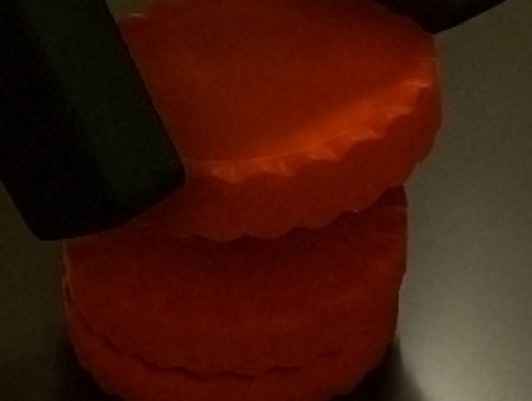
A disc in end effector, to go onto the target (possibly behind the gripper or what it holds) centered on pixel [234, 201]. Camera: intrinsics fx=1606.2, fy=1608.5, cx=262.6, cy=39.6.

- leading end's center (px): x=260, y=127
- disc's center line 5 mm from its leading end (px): x=252, y=80
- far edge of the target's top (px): x=230, y=101
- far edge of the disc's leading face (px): x=255, y=32
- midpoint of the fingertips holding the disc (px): x=281, y=121
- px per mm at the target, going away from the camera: 6.8
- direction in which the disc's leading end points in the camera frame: [0.14, 0.84, 0.52]
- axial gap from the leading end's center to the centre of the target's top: 9.5 mm
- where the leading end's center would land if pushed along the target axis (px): x=264, y=212
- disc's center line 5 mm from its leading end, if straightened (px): x=258, y=80
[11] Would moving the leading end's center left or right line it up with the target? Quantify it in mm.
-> 2.7 mm left
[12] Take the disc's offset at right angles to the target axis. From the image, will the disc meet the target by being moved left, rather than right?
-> Yes
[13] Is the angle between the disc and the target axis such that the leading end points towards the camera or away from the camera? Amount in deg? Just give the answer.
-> 1° towards
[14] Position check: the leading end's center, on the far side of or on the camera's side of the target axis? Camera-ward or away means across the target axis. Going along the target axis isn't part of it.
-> camera's side
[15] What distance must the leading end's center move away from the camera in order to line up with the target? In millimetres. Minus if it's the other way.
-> 1.8
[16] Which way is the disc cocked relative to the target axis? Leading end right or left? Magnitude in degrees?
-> 6° right
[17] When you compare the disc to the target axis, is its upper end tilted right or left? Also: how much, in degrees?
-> 6° left
